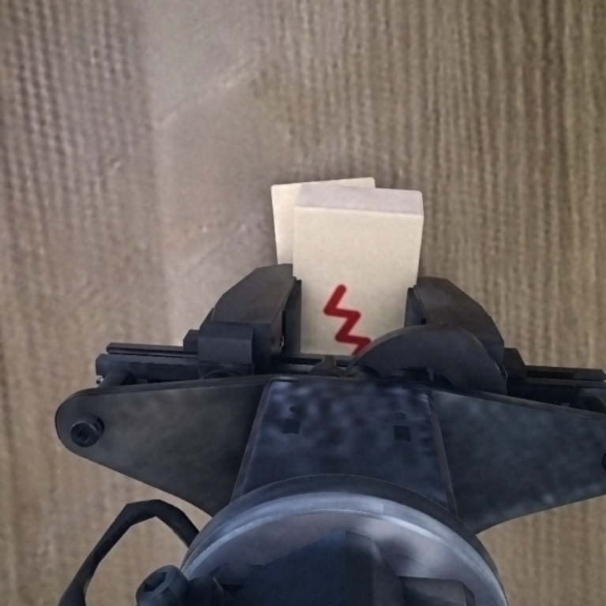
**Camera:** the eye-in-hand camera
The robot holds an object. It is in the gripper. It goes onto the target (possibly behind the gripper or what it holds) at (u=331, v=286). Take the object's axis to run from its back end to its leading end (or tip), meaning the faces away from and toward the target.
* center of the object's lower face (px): (354, 292)
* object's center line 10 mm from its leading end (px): (352, 312)
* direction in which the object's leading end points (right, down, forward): [0.11, -0.52, 0.85]
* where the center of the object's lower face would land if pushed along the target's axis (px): (353, 289)
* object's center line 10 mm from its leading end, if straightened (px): (354, 294)
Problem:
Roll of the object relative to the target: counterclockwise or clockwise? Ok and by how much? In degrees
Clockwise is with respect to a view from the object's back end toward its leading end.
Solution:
clockwise, 9 degrees
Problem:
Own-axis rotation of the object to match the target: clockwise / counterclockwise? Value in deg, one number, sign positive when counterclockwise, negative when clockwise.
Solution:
9
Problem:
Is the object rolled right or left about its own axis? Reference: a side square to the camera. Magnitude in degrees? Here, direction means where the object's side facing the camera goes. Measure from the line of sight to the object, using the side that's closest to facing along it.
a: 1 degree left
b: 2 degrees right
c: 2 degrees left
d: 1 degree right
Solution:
c
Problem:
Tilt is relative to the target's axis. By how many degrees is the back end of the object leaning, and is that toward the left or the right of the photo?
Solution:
3°, toward the left.
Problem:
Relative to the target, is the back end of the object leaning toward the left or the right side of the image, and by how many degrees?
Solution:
Toward the left side, 3 degrees
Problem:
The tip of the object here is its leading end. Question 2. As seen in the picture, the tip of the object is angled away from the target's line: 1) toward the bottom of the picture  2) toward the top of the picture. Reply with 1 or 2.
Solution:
2
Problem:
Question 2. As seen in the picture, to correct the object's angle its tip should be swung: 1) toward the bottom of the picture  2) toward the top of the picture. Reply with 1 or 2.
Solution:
1
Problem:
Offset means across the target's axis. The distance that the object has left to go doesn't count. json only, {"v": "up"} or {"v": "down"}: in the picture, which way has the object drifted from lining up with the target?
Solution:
{"v": "down"}
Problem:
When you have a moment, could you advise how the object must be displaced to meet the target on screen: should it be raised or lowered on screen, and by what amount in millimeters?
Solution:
Raised, 1 mm
